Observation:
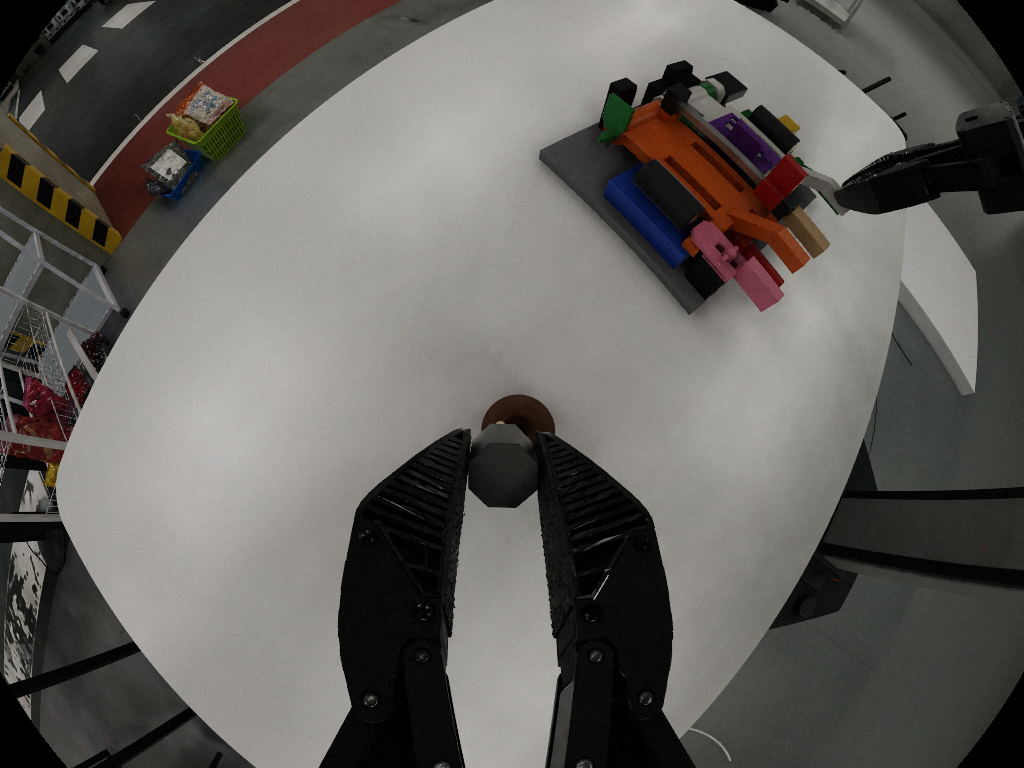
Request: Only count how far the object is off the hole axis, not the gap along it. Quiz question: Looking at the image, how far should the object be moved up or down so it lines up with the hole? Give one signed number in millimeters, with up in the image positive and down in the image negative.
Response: -1.1 mm
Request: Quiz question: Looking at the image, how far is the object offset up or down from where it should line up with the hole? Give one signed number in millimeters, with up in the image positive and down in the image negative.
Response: +1.1 mm
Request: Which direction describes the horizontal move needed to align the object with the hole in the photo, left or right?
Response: Right
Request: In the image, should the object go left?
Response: No
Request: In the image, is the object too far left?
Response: Yes
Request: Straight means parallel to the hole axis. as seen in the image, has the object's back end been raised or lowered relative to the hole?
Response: it's been lowered.
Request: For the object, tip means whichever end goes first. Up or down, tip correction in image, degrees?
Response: Down 19°
